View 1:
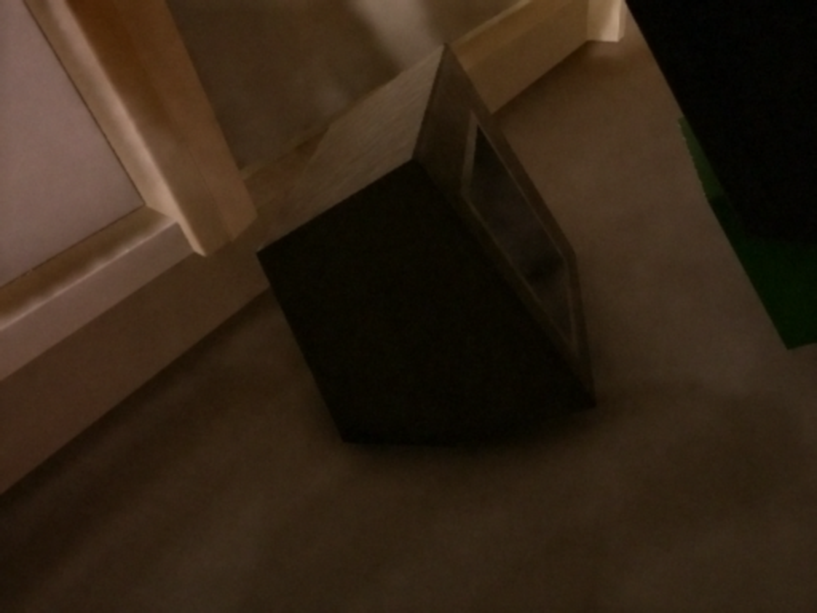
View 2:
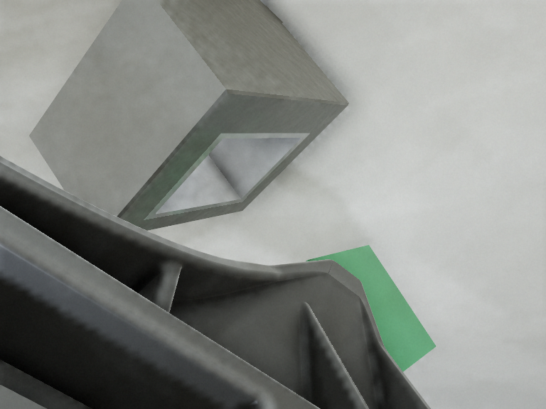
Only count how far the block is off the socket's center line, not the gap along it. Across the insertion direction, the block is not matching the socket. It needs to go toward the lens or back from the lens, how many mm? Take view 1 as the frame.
Toward the lens, 2.1 mm.
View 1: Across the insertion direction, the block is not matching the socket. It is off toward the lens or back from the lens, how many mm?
Back from the lens, 2.1 mm.
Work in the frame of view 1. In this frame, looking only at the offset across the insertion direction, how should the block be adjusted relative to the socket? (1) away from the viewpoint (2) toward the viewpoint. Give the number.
2
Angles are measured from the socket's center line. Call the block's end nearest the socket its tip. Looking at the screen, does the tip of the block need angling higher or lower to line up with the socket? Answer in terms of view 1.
Higher
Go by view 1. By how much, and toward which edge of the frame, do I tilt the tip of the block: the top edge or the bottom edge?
2° toward the top edge
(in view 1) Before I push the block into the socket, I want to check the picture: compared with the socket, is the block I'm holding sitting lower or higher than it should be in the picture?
lower
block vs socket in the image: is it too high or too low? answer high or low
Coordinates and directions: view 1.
low
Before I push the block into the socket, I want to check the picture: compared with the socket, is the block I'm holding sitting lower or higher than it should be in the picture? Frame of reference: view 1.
lower
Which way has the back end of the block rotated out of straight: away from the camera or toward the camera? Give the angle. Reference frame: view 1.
Toward the camera, 5°
